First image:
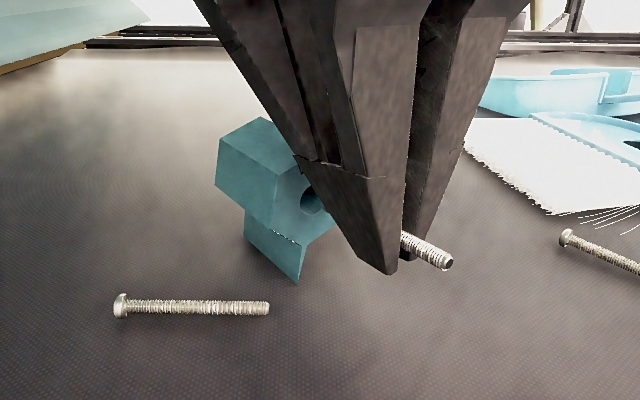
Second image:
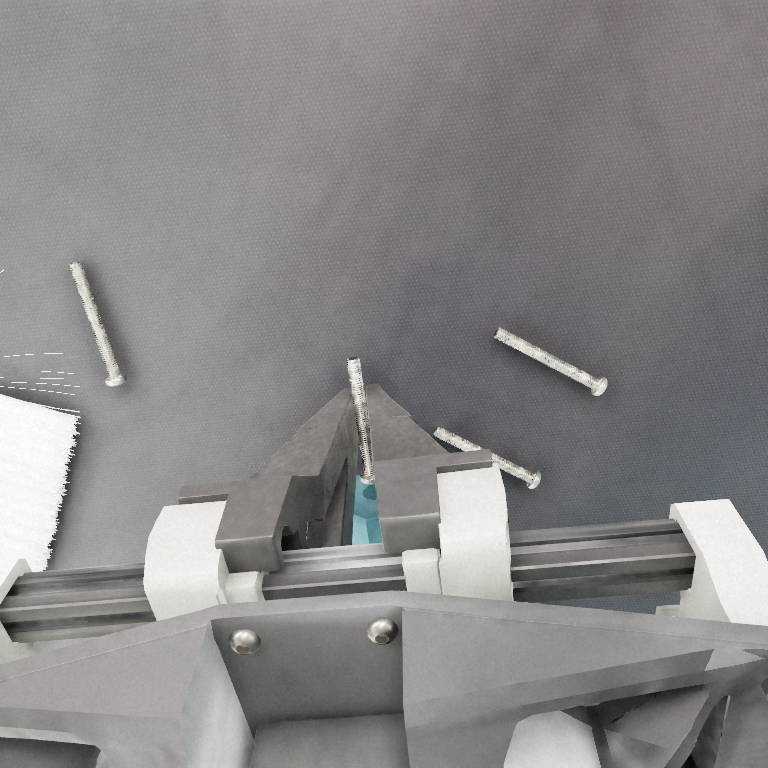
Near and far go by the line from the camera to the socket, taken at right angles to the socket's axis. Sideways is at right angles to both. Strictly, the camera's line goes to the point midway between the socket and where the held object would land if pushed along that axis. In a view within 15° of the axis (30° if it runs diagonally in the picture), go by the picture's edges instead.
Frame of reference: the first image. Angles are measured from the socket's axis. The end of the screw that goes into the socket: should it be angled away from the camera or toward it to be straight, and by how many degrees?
Toward the camera, 2°
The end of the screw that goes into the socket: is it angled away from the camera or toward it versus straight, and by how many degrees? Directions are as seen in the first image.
Away from the camera, 2°
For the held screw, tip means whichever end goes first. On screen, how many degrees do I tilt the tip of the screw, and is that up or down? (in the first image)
2°, up
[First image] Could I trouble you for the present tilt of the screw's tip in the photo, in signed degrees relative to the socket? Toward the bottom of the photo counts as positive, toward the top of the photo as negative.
+2°
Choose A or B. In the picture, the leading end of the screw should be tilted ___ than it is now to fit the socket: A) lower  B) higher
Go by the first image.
B
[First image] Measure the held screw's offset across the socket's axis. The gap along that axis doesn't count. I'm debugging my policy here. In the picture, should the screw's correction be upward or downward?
Downward
